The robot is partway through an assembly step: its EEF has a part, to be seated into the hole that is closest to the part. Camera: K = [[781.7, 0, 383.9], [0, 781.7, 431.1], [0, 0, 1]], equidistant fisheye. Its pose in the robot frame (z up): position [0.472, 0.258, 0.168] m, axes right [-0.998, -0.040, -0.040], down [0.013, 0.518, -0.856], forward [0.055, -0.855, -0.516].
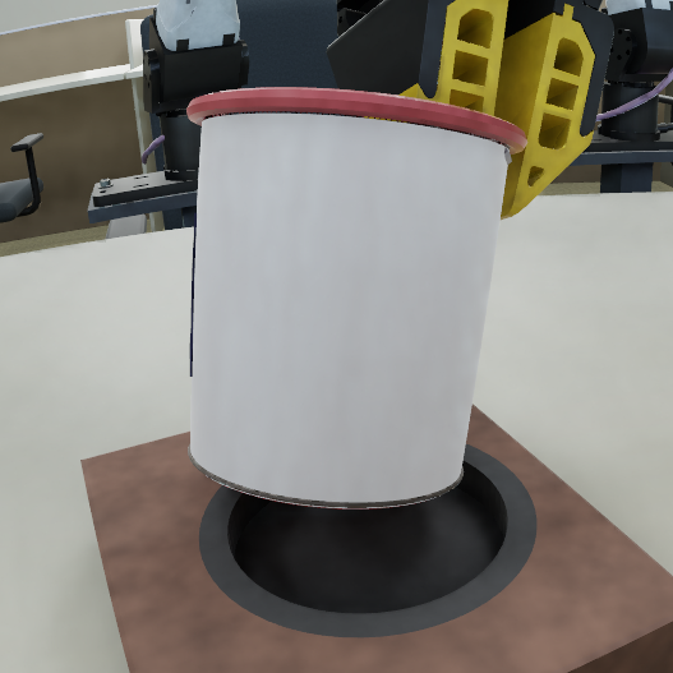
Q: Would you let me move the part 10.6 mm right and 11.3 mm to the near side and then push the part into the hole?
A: No. Swing the part's upper end 9° left and 15° to the near side, pivoting on its lower end. Then make that move, and slide it straight in.
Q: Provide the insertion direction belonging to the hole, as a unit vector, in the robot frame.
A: [0.00, 0.00, -1.00]
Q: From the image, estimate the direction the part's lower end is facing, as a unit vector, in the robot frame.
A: [0.13, 0.27, -0.95]
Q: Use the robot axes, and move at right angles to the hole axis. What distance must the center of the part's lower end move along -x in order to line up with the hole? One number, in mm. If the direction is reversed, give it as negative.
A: 11.9
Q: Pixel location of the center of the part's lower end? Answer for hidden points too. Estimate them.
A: [325, 461]
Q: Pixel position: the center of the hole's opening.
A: [366, 515]
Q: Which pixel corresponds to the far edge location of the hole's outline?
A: [358, 441]
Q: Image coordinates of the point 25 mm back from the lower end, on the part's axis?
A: [332, 377]
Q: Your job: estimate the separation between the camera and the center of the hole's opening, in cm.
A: 22.6 cm
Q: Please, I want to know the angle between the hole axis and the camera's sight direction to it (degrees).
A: 53
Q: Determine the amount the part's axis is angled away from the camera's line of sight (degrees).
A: 72
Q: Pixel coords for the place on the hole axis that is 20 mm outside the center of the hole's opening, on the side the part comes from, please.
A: [363, 457]
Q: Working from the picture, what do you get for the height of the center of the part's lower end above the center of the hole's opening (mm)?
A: 12.2
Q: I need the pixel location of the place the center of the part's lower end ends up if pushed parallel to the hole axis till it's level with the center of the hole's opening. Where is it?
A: [329, 495]
